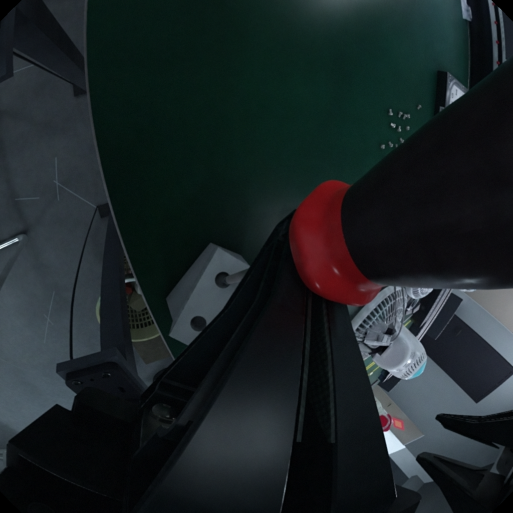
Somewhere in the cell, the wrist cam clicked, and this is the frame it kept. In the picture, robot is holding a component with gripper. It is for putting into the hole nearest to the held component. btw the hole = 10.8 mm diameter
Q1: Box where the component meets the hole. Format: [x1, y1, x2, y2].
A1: [170, 240, 270, 340]
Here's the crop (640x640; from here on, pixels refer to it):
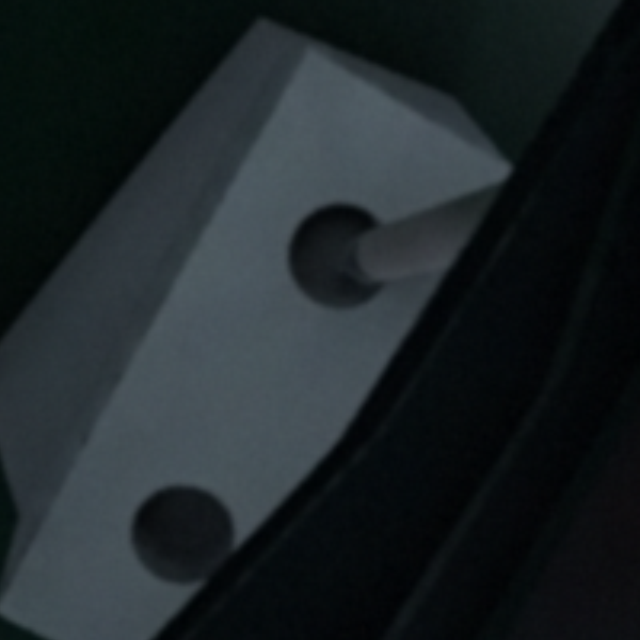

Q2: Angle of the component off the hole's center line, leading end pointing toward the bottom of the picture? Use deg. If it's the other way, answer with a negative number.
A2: +11

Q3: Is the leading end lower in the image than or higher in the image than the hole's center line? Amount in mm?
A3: 0.6 mm lower

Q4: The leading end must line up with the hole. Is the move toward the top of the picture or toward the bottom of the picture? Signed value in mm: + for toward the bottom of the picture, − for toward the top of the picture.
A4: -0.6

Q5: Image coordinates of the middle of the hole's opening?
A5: (341, 256)

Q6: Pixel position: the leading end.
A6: (346, 264)

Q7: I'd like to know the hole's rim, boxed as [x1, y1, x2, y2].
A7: [287, 203, 393, 309]

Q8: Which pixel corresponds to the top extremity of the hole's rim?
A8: (340, 202)

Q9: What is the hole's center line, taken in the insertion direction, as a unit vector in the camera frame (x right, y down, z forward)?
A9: [-0.25, -0.02, 0.97]

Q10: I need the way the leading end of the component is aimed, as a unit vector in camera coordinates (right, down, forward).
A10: [-0.37, 0.18, 0.91]

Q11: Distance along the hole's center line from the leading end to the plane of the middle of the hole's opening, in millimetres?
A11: Hard to tell when looking along the axis: probably 0 to 15 mm. A side view would settle it.

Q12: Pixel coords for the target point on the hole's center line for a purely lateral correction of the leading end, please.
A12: (343, 259)

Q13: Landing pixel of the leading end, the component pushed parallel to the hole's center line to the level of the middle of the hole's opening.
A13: (343, 261)
